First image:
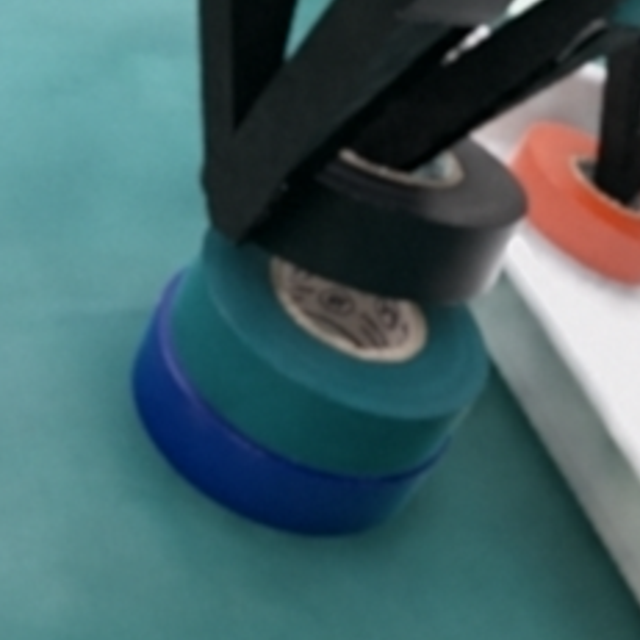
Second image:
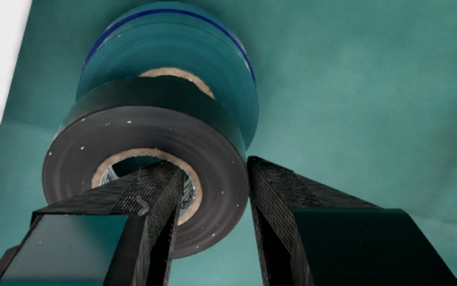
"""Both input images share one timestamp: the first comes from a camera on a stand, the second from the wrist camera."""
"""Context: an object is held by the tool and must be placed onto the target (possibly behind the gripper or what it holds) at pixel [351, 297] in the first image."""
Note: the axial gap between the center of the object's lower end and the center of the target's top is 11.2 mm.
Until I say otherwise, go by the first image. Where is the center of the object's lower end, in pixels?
[349, 215]
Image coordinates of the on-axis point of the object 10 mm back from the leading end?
[366, 176]
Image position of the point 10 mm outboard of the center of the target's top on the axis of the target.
[372, 263]
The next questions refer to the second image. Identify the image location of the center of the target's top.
[168, 114]
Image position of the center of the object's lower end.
[152, 159]
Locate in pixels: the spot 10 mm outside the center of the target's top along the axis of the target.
[167, 125]
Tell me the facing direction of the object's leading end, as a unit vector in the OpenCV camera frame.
[-0.04, -0.57, 0.82]
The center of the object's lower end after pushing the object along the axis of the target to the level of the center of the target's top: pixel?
[155, 146]
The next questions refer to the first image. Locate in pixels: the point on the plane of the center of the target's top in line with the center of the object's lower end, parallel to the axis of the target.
[327, 253]
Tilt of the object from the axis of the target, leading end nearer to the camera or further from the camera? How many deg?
Nearer, 5°
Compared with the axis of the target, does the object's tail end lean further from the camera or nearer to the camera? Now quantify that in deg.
Further, 5°
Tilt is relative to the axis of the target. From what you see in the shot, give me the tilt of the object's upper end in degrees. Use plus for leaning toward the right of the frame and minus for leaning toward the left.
-7°
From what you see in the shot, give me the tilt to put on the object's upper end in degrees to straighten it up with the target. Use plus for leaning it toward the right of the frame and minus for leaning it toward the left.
7°
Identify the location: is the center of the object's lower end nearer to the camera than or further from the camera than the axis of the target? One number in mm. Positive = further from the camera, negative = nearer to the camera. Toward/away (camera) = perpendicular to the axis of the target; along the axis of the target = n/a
11.2
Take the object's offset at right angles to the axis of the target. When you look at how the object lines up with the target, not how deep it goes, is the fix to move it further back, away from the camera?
No
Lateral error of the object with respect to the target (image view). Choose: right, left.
Left
